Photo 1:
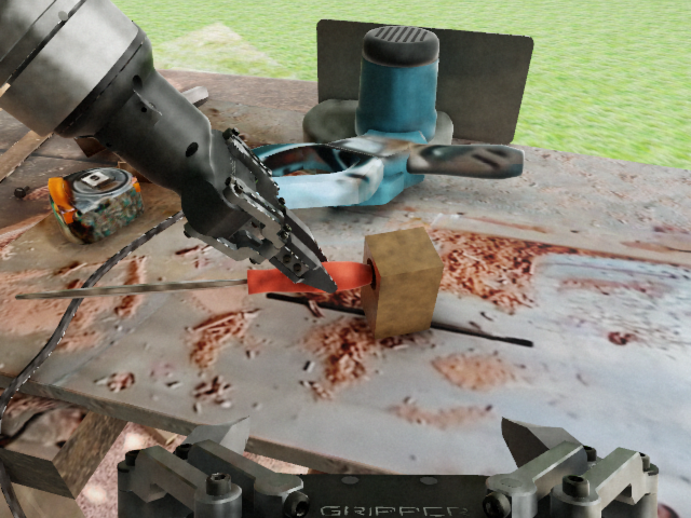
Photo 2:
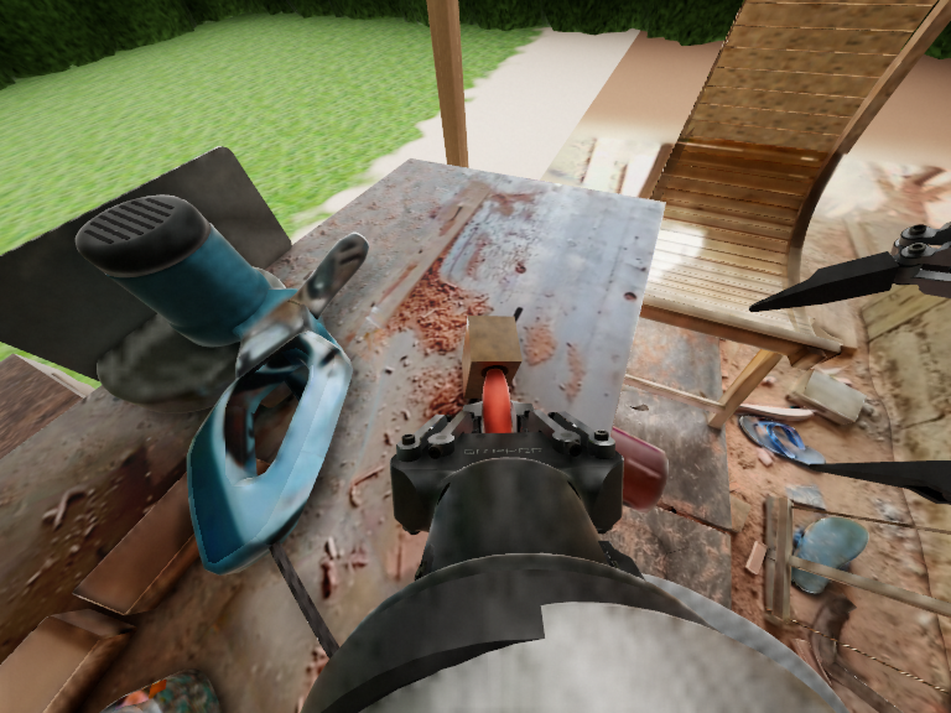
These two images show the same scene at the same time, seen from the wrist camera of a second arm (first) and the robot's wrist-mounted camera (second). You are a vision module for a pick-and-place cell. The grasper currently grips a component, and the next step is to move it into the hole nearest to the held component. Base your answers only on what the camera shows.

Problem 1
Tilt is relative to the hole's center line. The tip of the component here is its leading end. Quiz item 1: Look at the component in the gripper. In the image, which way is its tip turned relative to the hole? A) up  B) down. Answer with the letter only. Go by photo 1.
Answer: B
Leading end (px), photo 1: x=369, y=274
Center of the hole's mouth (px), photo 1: x=371, y=274
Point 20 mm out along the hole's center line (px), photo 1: x=344, y=278
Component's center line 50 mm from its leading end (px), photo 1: x=301, y=278
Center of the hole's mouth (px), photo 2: x=494, y=372
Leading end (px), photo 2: x=494, y=373
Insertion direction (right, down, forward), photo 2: [-0.07, -0.85, 0.51]
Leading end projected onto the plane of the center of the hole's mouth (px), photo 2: x=494, y=371
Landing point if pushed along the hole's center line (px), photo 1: x=371, y=273
